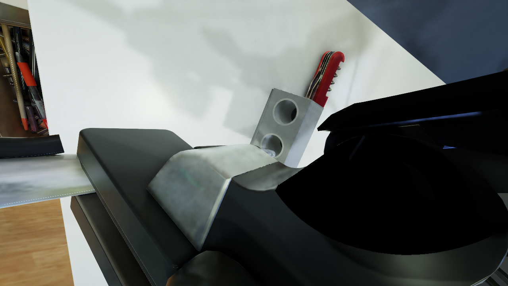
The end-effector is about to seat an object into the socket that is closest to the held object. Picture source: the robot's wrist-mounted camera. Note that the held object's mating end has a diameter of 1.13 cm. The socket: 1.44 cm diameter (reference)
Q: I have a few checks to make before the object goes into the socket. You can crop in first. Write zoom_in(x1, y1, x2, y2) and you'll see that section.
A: zoom_in(220, 120, 320, 220)
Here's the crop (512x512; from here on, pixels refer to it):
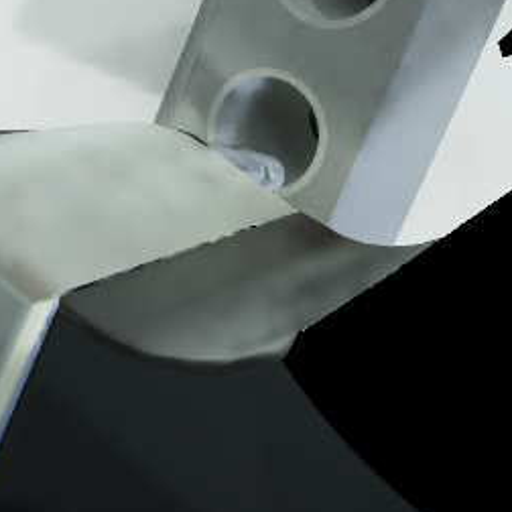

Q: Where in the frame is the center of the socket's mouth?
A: [264, 133]

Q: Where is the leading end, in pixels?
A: [269, 173]

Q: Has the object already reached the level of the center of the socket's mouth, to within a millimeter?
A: Yes

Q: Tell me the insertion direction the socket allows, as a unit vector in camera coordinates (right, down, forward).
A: [0.51, -0.06, 0.86]

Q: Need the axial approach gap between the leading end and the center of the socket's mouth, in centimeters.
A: 0.08 cm

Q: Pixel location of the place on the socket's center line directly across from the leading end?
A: [262, 133]

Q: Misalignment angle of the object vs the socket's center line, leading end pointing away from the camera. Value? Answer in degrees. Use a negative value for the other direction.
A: -4.5

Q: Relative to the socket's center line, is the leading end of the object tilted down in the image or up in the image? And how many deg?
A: Down, 4.9°

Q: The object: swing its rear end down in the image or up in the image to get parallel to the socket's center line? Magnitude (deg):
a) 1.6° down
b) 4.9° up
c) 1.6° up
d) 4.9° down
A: d

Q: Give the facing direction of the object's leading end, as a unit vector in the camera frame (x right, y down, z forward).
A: [0.59, 0.00, 0.81]

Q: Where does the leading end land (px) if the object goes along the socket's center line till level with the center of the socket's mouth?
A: [272, 172]
